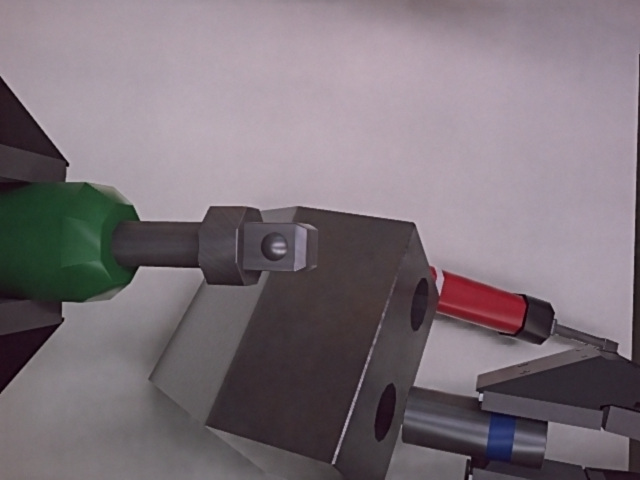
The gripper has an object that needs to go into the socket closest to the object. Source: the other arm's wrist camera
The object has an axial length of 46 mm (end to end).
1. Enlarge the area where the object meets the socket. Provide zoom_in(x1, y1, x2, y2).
zoom_in(330, 190, 620, 480)
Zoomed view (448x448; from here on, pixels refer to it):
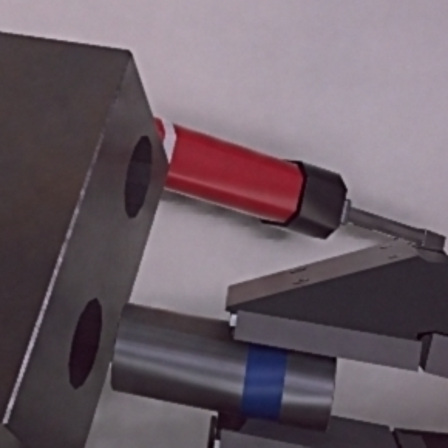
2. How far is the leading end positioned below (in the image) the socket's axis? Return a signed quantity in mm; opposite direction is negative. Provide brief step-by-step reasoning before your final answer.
Leading end at [118, 345], socket at [86, 343]
Gap along the axis ≈ 6.1 mm
Pushed straight in, it lands at [93, 339]
Its miss has a component of 6.0 px up in the image
Scale that way ≈ 4.54 px/mm
Offset = 6.0 / 4.54 = 1.3 mm
So: -1.3
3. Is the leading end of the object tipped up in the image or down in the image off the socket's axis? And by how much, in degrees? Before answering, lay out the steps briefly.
Leading end at [118, 345]
30 mm back along its center line: [255, 372]
If it were straight, that would be at [251, 380]
The difference has a component of 9.1 px up in the image
At about 4.74 px/mm, that's 9.1 / 4.74 = 1.9 mm
Its rear end leans asin(1.9 / 30) = 4° that way, so its leading end points down in the image
So: Down, 4°
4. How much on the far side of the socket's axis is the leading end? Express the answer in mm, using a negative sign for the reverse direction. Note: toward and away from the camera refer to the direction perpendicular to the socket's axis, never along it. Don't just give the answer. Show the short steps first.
Leading end at [118, 345], socket at [86, 343]
Gap along the axis ≈ 6.1 mm
Pushed straight in, it lands at [93, 339]
Its miss has a component of 5.9 px away from the camera
Scale that way ≈ 1.31 px/mm
Offset = 5.9 / 1.31 = 4.5 mm
So: 4.5
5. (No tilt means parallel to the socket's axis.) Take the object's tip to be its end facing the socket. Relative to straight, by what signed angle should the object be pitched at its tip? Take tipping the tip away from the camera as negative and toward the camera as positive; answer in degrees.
-9°
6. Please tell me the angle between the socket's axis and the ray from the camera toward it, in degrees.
73°
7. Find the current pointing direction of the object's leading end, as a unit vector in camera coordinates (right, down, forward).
[-0.96, -0.13, 0.26]
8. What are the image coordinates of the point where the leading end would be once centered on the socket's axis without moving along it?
[112, 350]
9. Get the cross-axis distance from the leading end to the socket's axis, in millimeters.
4.7 mm
